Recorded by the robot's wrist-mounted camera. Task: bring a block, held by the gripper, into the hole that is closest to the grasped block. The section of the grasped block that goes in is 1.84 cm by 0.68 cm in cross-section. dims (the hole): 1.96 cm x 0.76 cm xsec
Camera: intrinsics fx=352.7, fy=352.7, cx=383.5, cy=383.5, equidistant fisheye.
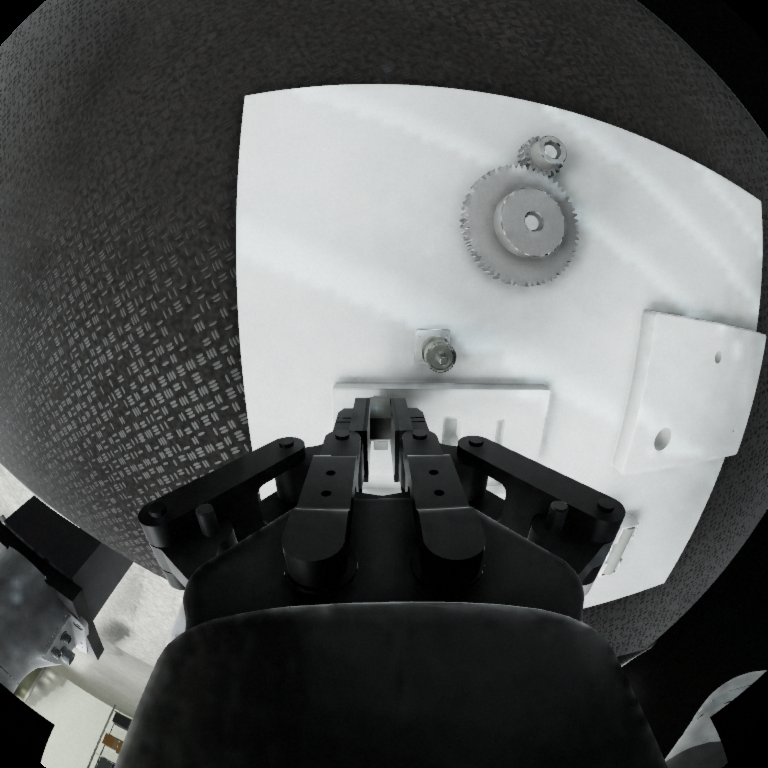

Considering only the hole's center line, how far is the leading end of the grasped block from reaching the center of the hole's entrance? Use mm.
2.5 mm
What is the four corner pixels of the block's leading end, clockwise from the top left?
(373, 395), (387, 395), (387, 431), (373, 431)
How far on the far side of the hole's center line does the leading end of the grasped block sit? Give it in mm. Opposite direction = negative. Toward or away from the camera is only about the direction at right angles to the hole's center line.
-12.3
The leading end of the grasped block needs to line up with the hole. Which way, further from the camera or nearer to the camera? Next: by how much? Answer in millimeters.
12.3 mm further
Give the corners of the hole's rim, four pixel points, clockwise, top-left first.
(373, 416), (388, 416), (388, 450), (373, 449)
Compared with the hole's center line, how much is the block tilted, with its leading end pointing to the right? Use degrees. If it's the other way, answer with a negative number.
0
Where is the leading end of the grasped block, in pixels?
(380, 413)
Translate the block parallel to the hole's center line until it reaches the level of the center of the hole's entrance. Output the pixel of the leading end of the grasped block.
(380, 411)
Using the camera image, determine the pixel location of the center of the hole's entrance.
(381, 433)
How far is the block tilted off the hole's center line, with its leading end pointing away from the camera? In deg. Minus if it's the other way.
7
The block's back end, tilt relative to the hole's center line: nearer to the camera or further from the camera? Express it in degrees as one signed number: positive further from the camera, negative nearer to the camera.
-7
